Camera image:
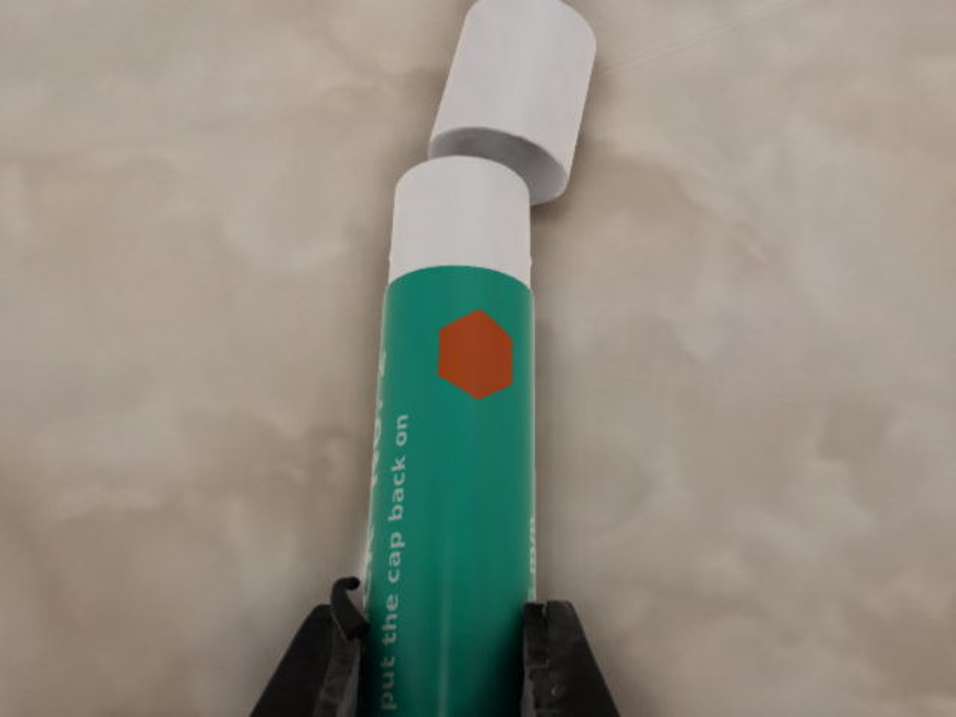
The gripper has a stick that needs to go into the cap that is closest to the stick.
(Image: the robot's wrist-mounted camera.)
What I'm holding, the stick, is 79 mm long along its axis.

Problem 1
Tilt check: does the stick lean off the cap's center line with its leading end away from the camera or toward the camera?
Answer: Away

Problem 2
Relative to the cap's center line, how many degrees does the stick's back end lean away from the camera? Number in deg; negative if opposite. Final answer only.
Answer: -6

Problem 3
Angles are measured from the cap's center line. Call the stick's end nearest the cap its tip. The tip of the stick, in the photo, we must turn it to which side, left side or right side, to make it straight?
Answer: right

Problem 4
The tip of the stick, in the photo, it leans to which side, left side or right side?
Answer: left

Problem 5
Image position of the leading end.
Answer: (462, 194)

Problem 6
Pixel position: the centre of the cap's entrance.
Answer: (496, 168)

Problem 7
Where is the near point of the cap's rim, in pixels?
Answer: (507, 133)

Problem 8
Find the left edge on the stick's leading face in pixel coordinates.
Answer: (395, 187)

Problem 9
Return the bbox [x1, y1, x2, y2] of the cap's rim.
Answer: [432, 129, 564, 203]

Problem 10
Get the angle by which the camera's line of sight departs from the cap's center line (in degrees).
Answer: 61 degrees

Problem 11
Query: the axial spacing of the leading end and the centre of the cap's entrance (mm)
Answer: 4.8 mm

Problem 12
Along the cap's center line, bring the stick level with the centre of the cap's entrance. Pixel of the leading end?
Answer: (470, 163)
